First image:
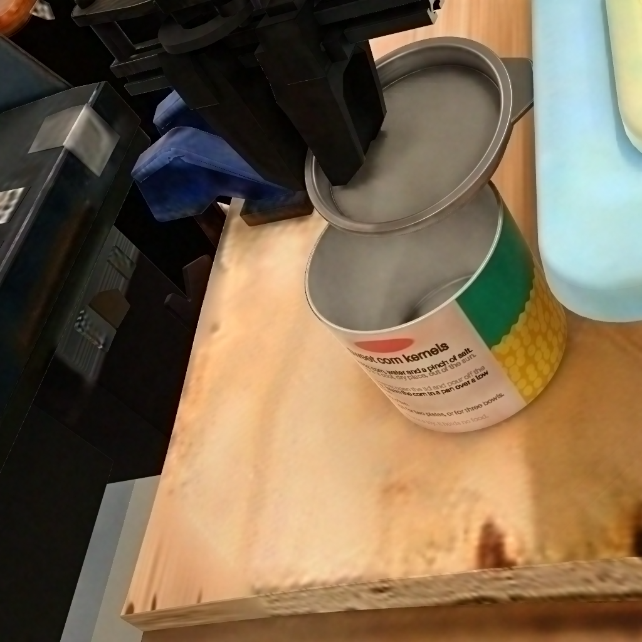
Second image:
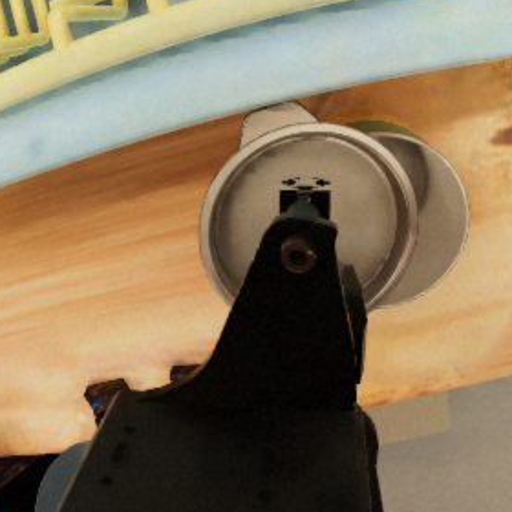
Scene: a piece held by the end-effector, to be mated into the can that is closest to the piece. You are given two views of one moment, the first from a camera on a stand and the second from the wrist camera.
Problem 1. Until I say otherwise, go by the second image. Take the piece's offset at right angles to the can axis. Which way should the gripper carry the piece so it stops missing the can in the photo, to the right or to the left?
It should carry it to the right.
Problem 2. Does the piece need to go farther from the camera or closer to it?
Farther from the camera, by 10 mm.
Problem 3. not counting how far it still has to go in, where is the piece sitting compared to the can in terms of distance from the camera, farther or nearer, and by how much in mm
nearer, 10 mm
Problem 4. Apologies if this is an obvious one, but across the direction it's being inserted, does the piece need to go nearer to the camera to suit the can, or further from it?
further
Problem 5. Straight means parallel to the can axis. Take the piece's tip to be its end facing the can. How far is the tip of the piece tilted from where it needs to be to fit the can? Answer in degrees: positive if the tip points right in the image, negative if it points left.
-10°
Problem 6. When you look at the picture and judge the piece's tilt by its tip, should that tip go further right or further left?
The tip should go further right.
